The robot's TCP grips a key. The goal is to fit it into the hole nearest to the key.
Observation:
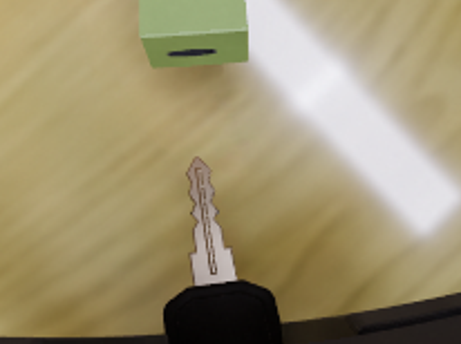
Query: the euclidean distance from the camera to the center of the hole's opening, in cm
13.6 cm

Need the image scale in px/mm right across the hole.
4.8

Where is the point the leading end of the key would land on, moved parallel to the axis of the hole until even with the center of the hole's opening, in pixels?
(190, 49)

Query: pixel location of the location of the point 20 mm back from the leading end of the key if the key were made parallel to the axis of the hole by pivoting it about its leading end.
(203, 260)

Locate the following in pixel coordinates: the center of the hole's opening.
(191, 53)

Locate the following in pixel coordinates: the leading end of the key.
(196, 157)

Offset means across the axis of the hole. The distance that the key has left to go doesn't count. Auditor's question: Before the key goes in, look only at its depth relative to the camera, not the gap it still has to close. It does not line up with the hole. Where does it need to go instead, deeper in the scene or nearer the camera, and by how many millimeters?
Deeper in the scene, 2 mm

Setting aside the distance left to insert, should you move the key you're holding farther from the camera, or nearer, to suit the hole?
Farther

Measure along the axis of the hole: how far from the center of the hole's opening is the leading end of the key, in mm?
23 mm

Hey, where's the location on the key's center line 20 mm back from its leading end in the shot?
(211, 259)

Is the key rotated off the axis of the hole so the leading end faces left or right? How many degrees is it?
5° left
